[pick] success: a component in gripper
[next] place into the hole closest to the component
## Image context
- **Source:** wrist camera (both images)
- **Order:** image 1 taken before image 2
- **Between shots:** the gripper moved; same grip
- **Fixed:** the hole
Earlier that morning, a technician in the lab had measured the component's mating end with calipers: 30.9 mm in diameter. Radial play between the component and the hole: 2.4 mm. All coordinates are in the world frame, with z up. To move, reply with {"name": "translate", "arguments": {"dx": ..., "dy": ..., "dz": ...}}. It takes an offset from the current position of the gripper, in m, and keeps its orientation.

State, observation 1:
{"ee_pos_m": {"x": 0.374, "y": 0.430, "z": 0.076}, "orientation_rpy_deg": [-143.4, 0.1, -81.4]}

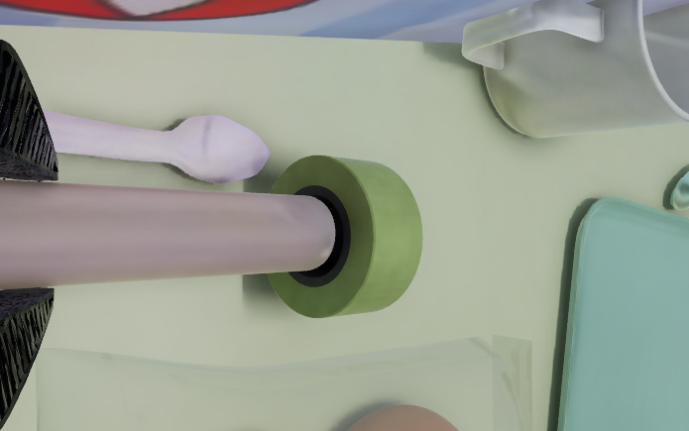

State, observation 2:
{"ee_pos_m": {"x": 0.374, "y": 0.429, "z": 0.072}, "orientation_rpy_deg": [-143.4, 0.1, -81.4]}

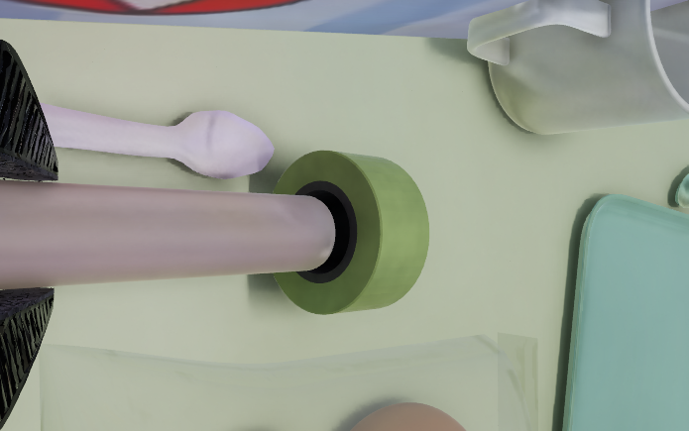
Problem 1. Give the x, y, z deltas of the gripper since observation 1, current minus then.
{"x": 0.000, "y": -0.001, "z": -0.004}
